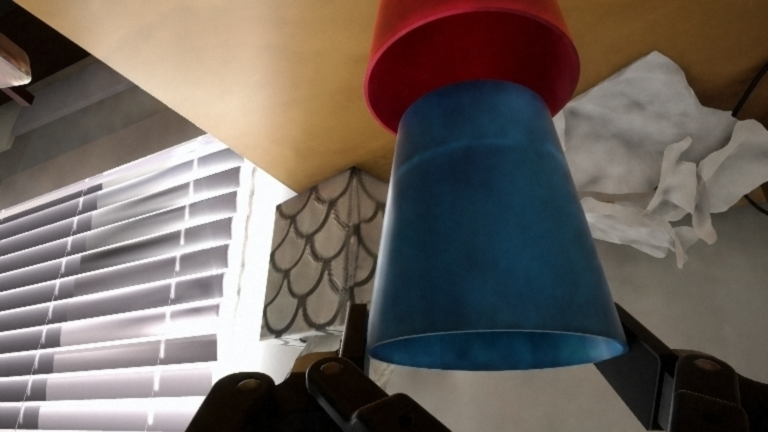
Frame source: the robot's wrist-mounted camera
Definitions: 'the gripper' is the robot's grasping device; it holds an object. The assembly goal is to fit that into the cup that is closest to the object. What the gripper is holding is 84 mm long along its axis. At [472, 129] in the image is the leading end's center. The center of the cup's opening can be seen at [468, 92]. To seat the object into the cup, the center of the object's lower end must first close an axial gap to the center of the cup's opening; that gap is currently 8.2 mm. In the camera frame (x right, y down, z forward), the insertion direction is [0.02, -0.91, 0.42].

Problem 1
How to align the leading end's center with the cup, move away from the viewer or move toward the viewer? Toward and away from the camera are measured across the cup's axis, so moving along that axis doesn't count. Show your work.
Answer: Leading end at [472, 129], cup at [468, 92]
Gap along the axis ≈ 8.2 mm
Pushed straight in, it lands at [471, 111]
Its miss has a component of 19.1 px away from the viewer
Scale that way ≈ 1.66 px/mm
Offset = 19.1 / 1.66 = 11.5 mm
=> Toward
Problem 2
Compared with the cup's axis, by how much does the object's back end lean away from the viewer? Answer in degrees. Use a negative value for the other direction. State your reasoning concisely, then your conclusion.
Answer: If it were straight, the object would be seen about 55° from end-on
It's seen about 55° from end-on
Its back end leans 55 - 55 = 0°
=> 0
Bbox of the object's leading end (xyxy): [398, 78, 550, 167]
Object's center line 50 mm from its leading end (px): [481, 252]
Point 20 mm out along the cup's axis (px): [471, 138]
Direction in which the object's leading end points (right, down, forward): [0.02, -0.90, 0.43]
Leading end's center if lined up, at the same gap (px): [469, 111]
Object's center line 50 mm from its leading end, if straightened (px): [481, 252]
